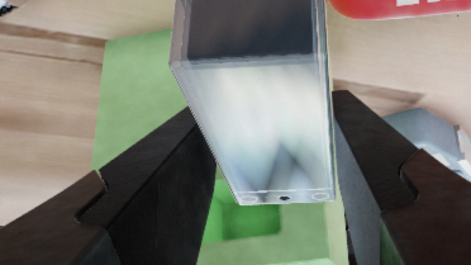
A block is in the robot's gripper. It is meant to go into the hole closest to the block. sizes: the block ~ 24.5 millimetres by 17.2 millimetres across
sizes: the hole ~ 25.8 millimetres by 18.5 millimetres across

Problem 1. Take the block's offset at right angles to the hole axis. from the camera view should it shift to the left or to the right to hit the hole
to the left
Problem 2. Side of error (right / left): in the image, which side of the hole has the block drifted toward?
Right
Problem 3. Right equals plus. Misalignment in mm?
21 mm
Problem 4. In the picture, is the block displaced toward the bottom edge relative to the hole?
No
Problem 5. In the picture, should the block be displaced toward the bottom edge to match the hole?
Yes
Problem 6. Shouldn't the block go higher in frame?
No
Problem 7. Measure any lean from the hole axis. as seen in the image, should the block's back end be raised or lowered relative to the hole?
it should be lowered.
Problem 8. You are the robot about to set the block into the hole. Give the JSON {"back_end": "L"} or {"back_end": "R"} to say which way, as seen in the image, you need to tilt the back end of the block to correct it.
{"back_end": "L"}
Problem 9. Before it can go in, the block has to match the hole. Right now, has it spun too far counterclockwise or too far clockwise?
clockwise
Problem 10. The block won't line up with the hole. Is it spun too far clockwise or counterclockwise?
It's spun 2° too far clockwise.
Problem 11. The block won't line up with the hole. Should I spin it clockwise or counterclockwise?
Spin it 2° counterclockwise.
